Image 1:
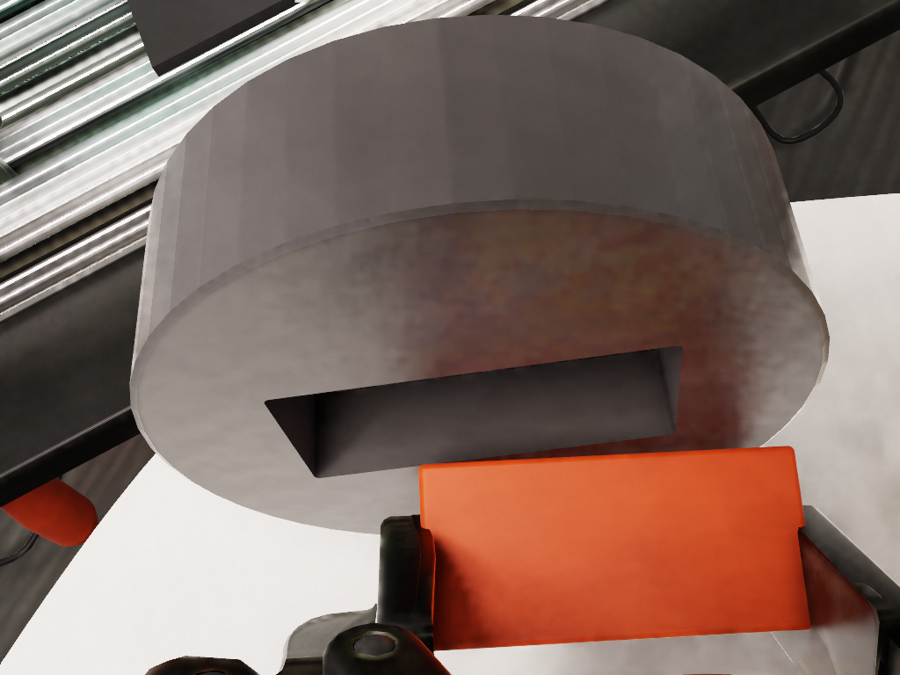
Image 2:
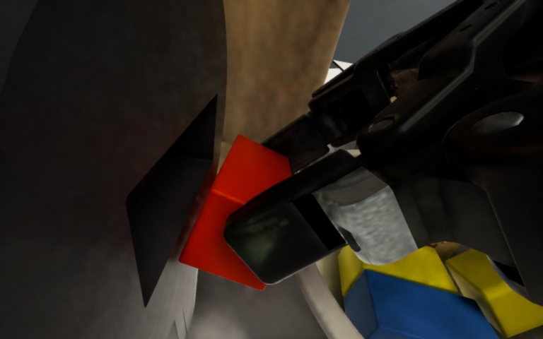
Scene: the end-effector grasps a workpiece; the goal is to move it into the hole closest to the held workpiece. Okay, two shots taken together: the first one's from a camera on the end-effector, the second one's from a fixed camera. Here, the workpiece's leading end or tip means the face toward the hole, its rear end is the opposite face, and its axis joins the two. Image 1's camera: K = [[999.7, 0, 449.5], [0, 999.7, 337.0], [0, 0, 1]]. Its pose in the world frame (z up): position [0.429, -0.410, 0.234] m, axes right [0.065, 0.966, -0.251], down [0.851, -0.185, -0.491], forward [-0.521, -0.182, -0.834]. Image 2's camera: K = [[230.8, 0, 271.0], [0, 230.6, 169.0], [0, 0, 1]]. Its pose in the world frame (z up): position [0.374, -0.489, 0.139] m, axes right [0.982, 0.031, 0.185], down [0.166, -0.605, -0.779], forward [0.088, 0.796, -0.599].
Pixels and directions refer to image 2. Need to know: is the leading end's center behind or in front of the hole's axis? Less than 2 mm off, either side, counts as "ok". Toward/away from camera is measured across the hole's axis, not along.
behind
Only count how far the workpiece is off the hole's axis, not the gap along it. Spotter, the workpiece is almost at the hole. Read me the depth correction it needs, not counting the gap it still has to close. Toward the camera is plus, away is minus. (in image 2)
+22.4 mm
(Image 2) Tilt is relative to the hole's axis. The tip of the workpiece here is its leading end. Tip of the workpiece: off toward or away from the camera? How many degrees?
Toward, 7°
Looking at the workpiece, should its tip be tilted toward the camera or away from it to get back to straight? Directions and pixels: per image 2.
away
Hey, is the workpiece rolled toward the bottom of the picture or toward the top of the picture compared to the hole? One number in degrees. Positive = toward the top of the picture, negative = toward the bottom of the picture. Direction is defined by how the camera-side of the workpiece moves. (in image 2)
9
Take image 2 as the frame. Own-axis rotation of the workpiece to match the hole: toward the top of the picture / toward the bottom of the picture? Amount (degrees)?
down, 9 degrees
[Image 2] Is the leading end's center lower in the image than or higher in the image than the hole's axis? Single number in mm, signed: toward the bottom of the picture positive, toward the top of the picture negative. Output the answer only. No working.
2.2
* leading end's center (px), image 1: [594, 466]
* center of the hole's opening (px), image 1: [481, 418]
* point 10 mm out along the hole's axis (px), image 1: [486, 476]
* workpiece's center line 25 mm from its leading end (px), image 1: [608, 620]
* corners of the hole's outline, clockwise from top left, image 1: [262, 400], [683, 344], [675, 434], [315, 478]
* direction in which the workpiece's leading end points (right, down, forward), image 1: [-0.05, -0.96, 0.27]
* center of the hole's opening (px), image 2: [191, 170]
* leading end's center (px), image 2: [215, 181]
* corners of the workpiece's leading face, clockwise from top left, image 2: [238, 133], [217, 177], [176, 262], [209, 188]
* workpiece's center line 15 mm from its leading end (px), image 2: [250, 196]
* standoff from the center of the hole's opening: 4.1 mm
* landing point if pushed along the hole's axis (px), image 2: [204, 179]
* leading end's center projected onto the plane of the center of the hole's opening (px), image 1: [590, 444]
